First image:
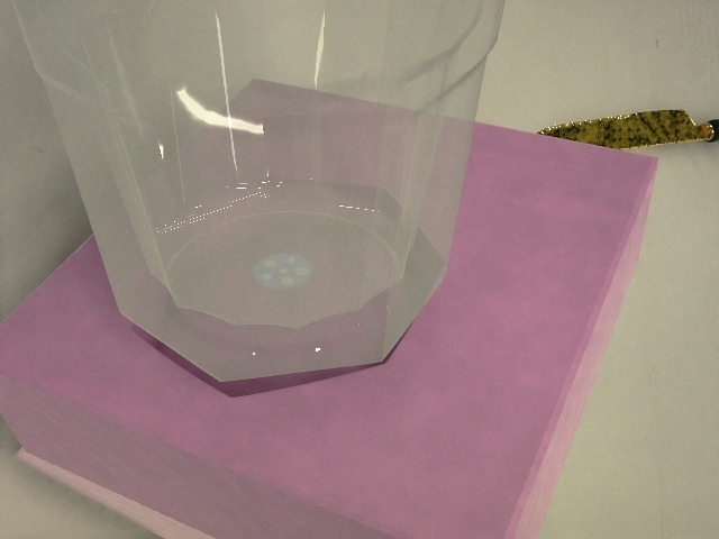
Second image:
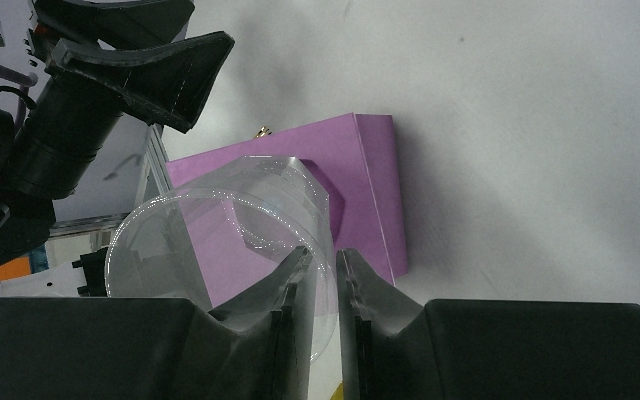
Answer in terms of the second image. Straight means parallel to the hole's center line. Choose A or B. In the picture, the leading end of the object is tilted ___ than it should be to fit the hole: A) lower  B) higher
B
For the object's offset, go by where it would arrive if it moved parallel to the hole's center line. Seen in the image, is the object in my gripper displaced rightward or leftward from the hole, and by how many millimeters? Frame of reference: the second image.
Leftward, 7.4 mm
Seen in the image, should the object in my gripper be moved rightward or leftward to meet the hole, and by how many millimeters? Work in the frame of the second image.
Rightward, 7.4 mm
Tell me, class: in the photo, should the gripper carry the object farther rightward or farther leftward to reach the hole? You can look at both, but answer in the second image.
It should carry it farther rightward.
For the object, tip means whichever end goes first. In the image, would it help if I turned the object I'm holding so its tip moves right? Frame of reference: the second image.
Yes
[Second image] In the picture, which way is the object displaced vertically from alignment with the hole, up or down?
Up
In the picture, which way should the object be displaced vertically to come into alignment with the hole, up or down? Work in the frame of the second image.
Down
